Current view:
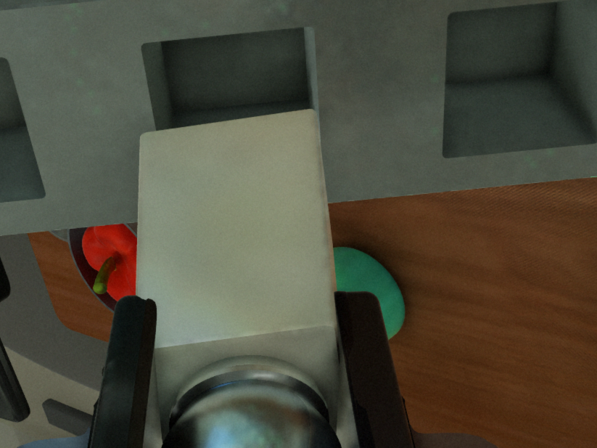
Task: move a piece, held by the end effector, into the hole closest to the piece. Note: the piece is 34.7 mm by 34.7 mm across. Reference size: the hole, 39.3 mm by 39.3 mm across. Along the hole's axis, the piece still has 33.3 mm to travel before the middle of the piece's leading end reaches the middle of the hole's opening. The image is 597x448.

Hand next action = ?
Turn the piece 3° clockwise, as seen from its tail end. Then push it straight in.

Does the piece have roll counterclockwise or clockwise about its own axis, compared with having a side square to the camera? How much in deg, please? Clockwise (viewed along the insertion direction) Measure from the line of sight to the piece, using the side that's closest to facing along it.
Counterclockwise, 7°

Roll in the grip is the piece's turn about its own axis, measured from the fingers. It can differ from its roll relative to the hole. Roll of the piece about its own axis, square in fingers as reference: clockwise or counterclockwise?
Counterclockwise

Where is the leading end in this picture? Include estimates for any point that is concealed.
(240, 191)

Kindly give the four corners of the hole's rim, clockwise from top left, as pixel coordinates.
(140, 43), (314, 26), (322, 170), (166, 186)

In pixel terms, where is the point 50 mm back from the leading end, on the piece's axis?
(247, 374)

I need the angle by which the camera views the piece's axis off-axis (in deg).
35°

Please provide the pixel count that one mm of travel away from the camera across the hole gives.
3.7

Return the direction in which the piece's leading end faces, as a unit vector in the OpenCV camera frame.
[-0.04, -0.54, 0.84]

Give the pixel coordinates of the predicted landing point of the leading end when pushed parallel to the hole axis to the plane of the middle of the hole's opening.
(237, 111)

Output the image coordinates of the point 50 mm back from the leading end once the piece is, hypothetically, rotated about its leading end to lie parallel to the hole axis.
(249, 376)

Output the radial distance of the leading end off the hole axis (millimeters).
0.3 mm
